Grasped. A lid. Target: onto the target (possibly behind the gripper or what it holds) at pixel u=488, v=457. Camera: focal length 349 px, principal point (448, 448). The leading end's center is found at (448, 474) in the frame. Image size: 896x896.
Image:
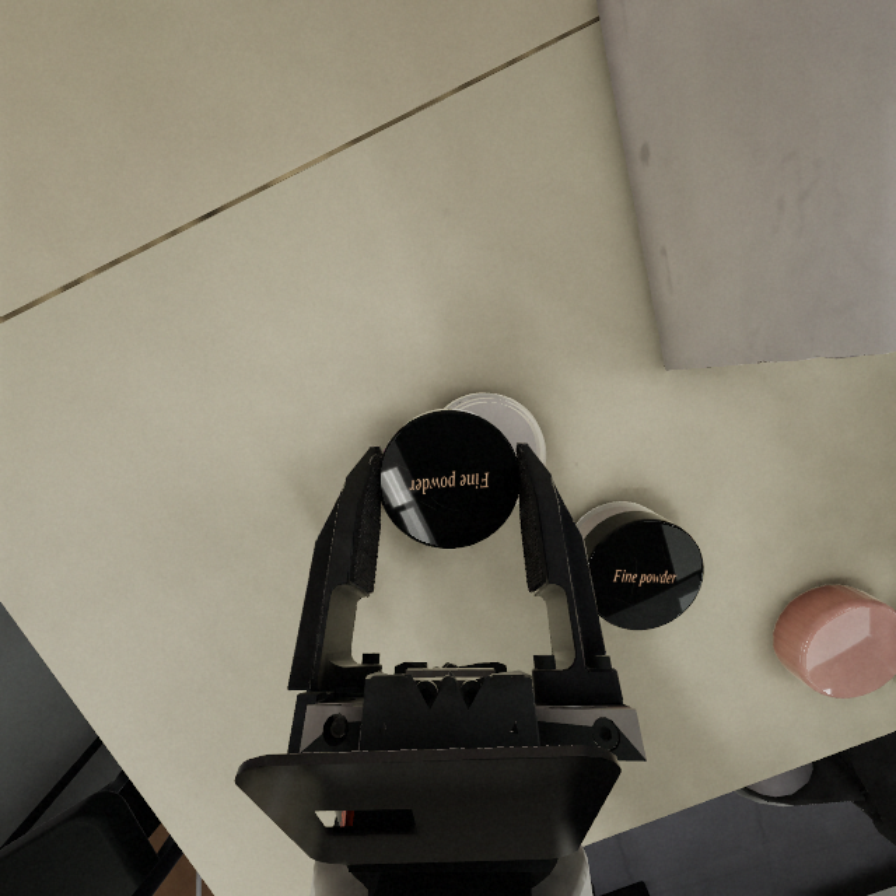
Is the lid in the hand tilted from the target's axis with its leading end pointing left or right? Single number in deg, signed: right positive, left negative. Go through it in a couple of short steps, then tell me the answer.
Leading end at (448, 474)
10 mm back along its center line: (449, 481)
If it were straight, that would be at (449, 481)
The difference has a component of 0.1 px left
At about 2.73 px/mm, that's 0.1 / 2.73 = 0.0 mm
Its rear end leans asin(0.0 / 10) = 0° that way
Answer: 0
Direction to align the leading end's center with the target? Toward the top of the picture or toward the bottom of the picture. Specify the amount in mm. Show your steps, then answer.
Leading end at (448, 474), target at (488, 457)
Gap along the axis ≈ 5.8 mm
Pushed straight on, it lands at (448, 471)
Its miss has a component of 13.5 px toward the bottom of the picture
Scale that way ≈ 2.38 px/mm
Offset = 13.5 / 2.38 = 5.7 mm
Answer: Up, 5.7 mm
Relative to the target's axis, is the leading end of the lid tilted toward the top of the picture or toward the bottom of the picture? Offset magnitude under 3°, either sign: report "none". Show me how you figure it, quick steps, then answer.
Leading end at (448, 474)
10 mm back along its center line: (449, 481)
If it were straight, that would be at (449, 481)
The difference has a component of 0.1 px toward the top of the picture
At about 2.64 px/mm, that's 0.1 / 2.64 = 0.0 mm
Its rear end leans asin(0.0 / 10) = 0° that way
Answer: none
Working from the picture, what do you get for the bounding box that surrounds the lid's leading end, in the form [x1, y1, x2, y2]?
[382, 408, 514, 536]
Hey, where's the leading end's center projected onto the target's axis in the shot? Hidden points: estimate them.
(489, 460)
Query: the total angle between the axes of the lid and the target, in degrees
0°
